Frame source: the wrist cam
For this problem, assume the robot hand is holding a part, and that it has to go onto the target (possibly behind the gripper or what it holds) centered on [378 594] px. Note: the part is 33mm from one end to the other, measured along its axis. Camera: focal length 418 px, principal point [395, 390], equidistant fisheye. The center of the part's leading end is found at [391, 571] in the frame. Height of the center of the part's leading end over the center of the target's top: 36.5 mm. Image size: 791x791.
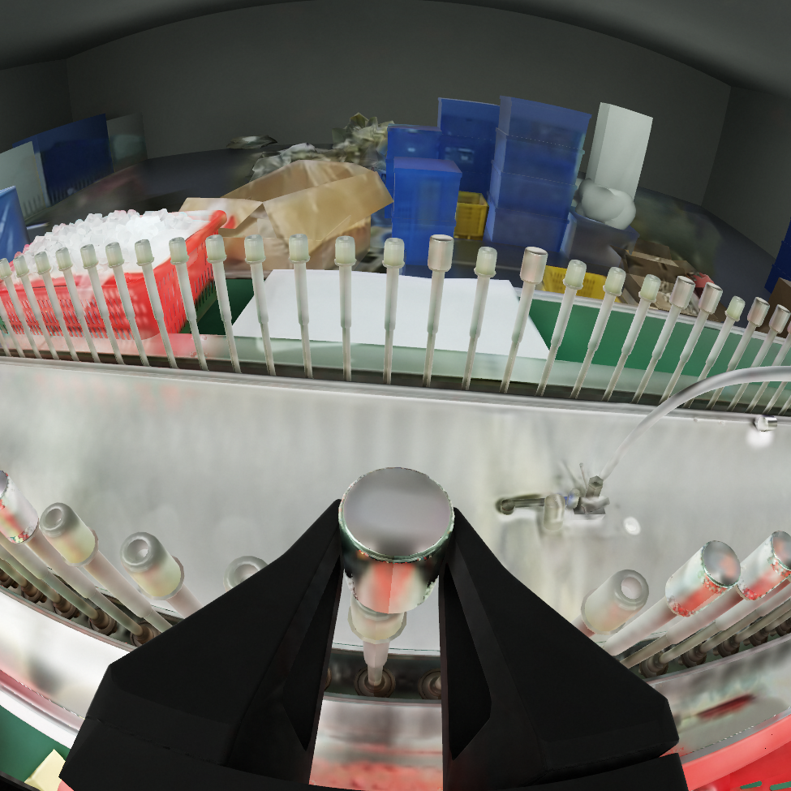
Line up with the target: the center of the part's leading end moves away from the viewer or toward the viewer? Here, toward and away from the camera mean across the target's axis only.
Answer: away
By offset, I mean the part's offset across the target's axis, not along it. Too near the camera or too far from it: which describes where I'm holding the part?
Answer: Too near the camera.
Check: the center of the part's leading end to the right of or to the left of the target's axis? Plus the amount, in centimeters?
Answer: 0.34 cm right
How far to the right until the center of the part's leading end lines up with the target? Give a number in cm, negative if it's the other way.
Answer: -0.34
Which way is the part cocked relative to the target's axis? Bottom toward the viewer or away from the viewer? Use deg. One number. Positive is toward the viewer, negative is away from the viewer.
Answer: 2
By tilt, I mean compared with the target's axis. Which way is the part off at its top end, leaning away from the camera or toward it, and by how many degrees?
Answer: Away from the camera, 2°
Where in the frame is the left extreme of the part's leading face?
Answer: [345, 567]
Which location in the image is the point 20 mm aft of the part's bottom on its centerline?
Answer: [394, 536]
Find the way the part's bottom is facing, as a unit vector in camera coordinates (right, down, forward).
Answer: [-0.05, 0.76, 0.64]
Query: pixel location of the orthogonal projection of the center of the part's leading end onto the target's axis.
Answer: [380, 551]
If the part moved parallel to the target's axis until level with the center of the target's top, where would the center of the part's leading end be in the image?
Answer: [386, 610]
